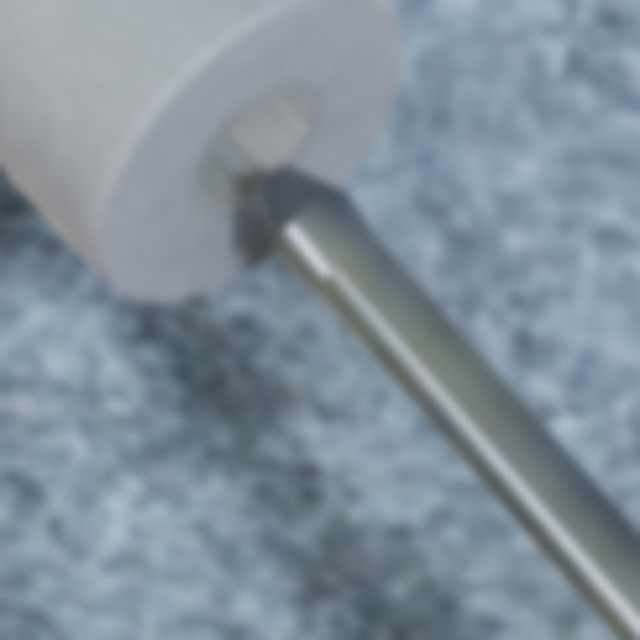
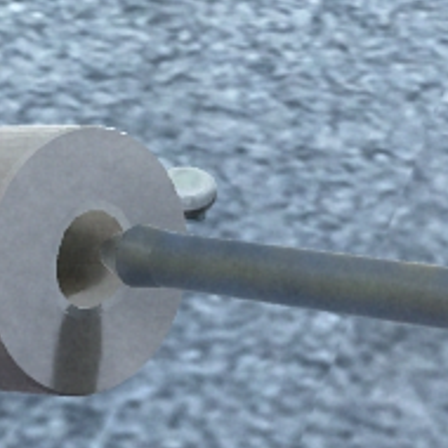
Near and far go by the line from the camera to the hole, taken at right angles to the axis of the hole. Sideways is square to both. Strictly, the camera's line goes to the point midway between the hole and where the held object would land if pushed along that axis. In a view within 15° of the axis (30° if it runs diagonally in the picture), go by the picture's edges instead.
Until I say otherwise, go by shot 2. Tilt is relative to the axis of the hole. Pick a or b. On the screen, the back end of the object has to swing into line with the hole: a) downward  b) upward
b
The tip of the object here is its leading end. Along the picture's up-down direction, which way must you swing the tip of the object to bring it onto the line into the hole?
Downward
